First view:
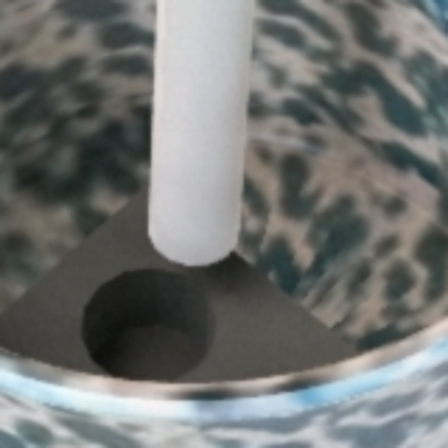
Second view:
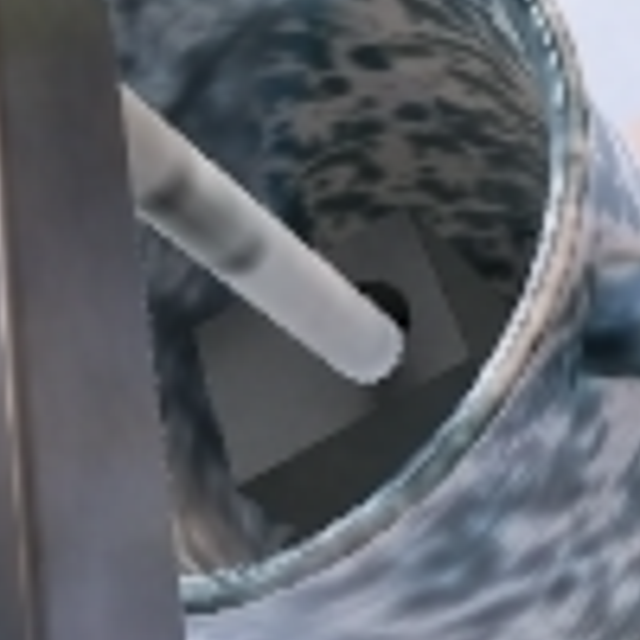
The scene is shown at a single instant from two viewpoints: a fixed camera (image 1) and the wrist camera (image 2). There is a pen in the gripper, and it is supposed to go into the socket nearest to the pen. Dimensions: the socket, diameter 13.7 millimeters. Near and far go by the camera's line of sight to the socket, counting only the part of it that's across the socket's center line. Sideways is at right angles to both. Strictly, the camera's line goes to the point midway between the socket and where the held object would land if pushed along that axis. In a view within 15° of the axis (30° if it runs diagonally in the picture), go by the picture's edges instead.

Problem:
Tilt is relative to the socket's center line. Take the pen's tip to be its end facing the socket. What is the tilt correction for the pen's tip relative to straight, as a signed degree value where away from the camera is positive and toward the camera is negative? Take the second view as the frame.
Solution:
-7°

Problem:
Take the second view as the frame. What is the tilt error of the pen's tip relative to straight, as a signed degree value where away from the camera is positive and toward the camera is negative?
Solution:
+7°

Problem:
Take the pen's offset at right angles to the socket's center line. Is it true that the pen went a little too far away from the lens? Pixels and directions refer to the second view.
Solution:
No

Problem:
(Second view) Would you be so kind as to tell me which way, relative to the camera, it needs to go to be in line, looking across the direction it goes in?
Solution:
Away from the camera

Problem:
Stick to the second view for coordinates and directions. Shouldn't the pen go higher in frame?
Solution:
Yes

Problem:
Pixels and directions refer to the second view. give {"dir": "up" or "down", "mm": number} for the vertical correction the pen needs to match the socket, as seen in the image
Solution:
{"dir": "up", "mm": 2.0}

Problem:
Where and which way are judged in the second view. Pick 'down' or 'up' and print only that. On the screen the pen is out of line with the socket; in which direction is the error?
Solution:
down
